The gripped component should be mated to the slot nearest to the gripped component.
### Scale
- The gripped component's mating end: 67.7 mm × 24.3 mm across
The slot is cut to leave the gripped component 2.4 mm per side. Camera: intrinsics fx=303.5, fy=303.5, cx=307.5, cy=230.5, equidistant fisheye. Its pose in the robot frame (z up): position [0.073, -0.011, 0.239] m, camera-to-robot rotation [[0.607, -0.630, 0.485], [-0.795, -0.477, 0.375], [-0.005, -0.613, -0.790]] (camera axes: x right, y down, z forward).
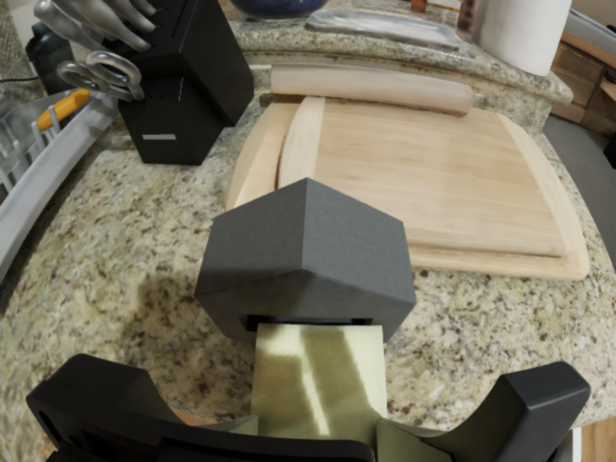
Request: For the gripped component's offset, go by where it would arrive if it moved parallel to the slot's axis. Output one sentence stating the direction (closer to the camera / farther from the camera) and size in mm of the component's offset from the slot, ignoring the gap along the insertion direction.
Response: The component is 4.7 mm farther from the camera.
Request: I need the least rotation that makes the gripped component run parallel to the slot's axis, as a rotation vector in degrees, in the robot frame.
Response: [0, 0, 0]
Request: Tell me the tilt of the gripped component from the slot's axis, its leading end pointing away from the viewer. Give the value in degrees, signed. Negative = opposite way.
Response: 0
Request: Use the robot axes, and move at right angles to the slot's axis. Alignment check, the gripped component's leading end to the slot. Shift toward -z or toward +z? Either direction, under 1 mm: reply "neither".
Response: +z
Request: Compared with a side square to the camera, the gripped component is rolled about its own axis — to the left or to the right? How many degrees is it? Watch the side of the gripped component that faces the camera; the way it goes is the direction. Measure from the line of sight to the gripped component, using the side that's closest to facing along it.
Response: Right, 1°
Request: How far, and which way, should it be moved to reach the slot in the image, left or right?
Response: 8.6 mm left
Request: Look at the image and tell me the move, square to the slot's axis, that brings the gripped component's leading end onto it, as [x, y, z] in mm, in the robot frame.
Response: [-4.9, 7.0, 4.8]
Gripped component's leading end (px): [319, 331]
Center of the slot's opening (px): [304, 326]
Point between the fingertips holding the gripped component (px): [314, 422]
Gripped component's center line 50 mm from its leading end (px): [317, 419]
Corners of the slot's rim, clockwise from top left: [235, 313], [374, 318], [365, 335], [245, 331]
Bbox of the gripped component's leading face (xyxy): [257, 321, 382, 337]
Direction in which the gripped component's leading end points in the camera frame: [0.04, -0.79, 0.61]
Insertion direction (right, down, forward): [0.04, -0.79, 0.61]
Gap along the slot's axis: 1.0 mm
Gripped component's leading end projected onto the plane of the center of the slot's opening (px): [319, 329]
